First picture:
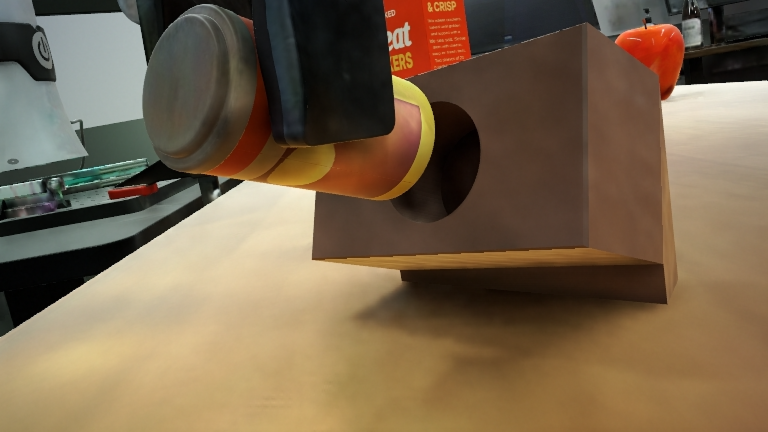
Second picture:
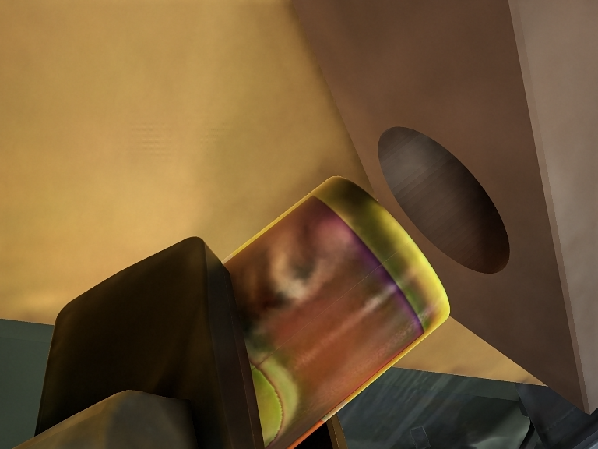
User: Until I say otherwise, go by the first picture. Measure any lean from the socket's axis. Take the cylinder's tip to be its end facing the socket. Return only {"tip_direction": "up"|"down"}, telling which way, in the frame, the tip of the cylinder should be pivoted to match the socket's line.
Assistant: {"tip_direction": "down"}

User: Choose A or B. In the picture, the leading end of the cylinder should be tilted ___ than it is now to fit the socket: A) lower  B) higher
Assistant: A

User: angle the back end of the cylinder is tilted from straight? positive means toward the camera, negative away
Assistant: +4.3°

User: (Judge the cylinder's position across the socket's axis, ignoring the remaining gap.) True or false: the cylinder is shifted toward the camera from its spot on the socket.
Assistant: False

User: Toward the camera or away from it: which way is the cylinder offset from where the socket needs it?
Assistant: Away

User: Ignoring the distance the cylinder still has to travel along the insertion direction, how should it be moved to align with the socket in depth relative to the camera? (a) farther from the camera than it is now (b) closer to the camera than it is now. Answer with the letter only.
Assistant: b

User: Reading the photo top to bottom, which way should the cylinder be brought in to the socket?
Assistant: Toward the bottom

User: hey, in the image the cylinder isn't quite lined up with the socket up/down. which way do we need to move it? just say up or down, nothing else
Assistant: down

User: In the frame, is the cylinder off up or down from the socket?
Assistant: up
